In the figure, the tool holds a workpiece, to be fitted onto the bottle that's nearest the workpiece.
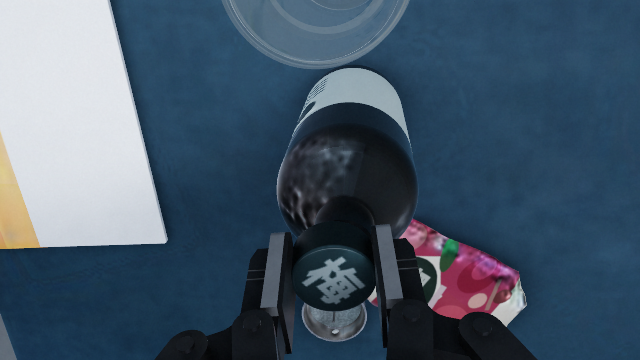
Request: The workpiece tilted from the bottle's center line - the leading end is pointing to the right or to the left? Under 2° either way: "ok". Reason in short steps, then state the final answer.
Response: Leading end at (333, 254)
10 mm back along its center line: (333, 271)
If it were straight, that would be at (331, 269)
The difference has a component of 2.3 px to the right
At about 2.86 px/mm, that's 2.3 / 2.86 = 0.8 mm
Its back end leans asin(0.8 / 10) = 5° that way, so its leading end points to the left
So: left
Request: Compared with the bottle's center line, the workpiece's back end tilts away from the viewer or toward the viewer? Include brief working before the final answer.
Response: If it were straight, the workpiece would be seen about 32° from end-on
It's seen about 38° from end-on
Its back end leans 38 - 32 = 6° away from the viewer, so its leading end points toward the viewer
So: away
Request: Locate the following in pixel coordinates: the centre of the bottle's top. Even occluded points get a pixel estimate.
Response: (342, 248)
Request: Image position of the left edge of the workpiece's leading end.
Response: (292, 251)
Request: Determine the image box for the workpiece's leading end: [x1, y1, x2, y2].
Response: [292, 220, 373, 285]
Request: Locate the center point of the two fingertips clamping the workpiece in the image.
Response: (332, 259)
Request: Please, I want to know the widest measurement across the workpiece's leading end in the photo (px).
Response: 81 px
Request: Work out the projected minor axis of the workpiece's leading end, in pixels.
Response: 64 px
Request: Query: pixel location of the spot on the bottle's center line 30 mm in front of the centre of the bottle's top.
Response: (338, 296)
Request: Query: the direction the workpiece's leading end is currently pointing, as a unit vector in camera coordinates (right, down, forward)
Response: [0.01, -0.50, 0.86]
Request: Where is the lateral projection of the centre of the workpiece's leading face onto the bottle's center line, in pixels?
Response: (342, 253)
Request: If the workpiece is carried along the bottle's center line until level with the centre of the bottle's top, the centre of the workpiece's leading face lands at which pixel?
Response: (333, 248)
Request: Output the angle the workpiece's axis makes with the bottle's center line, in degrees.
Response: 8°
